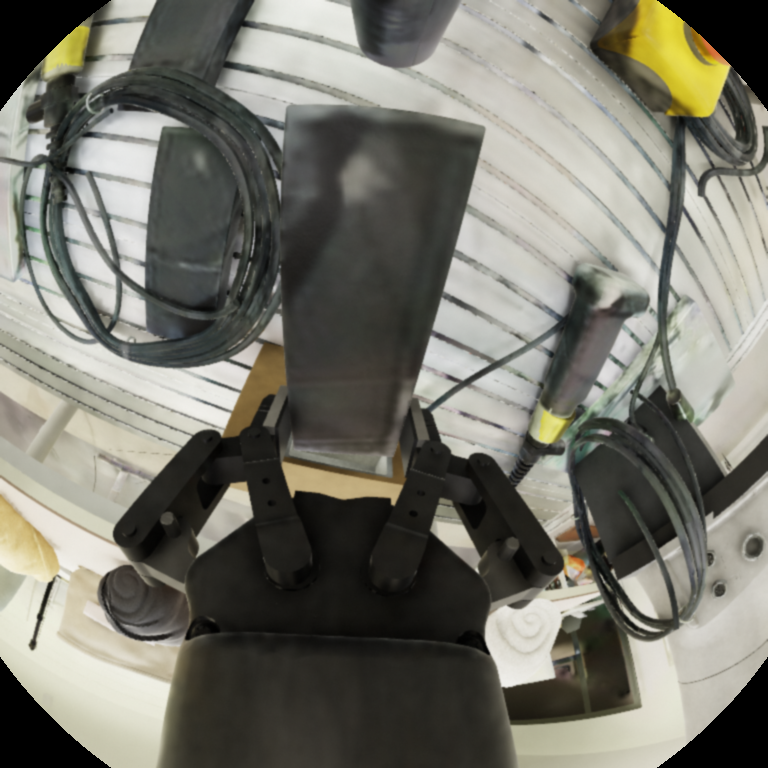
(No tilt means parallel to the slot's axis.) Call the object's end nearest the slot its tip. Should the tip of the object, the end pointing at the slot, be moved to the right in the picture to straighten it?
No

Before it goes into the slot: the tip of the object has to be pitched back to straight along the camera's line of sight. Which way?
Toward the lens

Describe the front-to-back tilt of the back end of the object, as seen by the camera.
Leaning toward the camera
